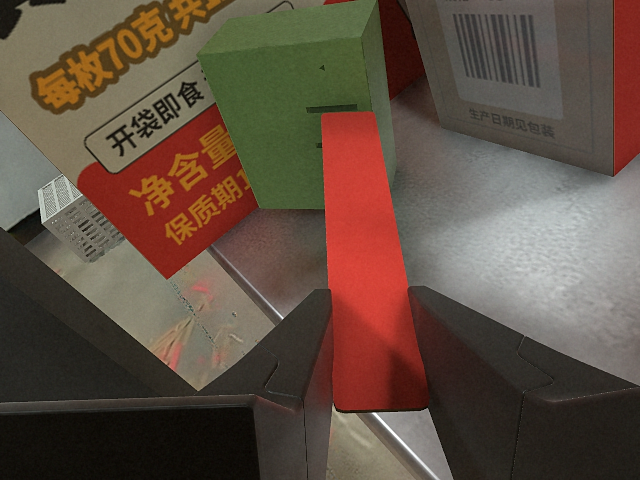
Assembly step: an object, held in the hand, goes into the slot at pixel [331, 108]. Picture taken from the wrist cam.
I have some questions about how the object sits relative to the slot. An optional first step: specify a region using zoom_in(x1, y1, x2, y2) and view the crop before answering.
zoom_in(170, 50, 410, 290)
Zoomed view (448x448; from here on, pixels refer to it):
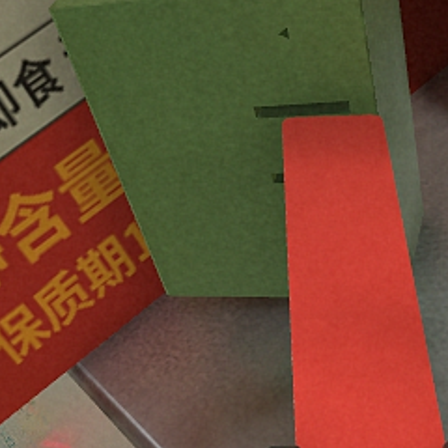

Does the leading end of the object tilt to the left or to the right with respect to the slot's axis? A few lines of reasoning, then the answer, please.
Leading end at (331, 119)
50 mm back along its center line: (353, 302)
If it were straight, that would be at (264, 301)
The difference has a component of 81.7 px to the right
At about 6.65 px/mm, that's 81.7 / 6.65 = 12.3 mm
Its back end leans asin(12.3 / 50) = 14° that way, so its leading end points to the left
Final answer: Left

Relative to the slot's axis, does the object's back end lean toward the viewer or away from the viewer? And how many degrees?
Toward, 6°

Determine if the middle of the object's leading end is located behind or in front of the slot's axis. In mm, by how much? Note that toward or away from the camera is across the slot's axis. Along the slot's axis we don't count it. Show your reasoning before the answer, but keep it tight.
Leading end at (331, 119), slot at (301, 109)
Gap along the axis ≈ 7.7 mm
Pushed straight in, it lands at (339, 98)
Its miss has a component of 25.6 px toward the viewer
Scale that way ≈ 4.4 px/mm
Offset = 25.6 / 4.4 = 5.8 mm
Final answer: In front, 5.8 mm

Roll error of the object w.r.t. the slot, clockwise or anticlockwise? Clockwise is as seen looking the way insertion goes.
Clockwise

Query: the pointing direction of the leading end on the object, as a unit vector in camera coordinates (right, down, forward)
[-0.02, -0.73, 0.68]

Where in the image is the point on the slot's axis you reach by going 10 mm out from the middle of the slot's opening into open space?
(289, 138)

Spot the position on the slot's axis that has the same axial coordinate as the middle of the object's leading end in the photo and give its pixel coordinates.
(292, 131)

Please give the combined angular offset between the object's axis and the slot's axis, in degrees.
15°
